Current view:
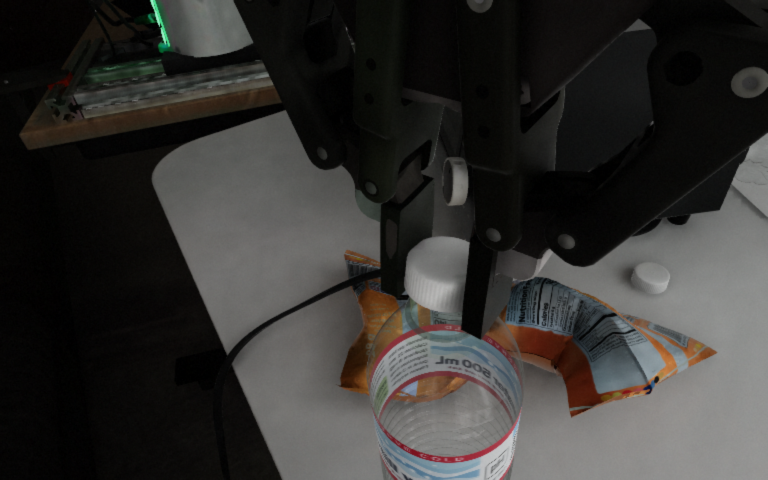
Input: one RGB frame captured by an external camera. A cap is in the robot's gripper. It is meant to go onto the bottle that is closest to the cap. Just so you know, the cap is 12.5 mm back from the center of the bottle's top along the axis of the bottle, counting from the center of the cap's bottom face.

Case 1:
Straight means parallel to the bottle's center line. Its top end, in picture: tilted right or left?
right

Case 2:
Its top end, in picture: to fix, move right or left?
left

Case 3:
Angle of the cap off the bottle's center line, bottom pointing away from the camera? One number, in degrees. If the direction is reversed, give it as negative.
-6

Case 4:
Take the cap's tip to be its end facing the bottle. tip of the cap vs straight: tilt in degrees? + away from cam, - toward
-6°
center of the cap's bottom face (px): (444, 284)
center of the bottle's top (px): (444, 308)
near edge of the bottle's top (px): (444, 340)
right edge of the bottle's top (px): (484, 308)
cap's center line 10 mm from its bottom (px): (447, 261)
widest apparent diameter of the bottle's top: 80 px
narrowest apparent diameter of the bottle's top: 59 px
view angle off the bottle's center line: 42°
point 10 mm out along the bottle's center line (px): (443, 288)
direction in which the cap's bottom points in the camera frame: [-0.04, 0.82, 0.58]
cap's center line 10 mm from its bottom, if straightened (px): (444, 263)
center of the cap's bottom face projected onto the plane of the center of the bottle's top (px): (444, 309)
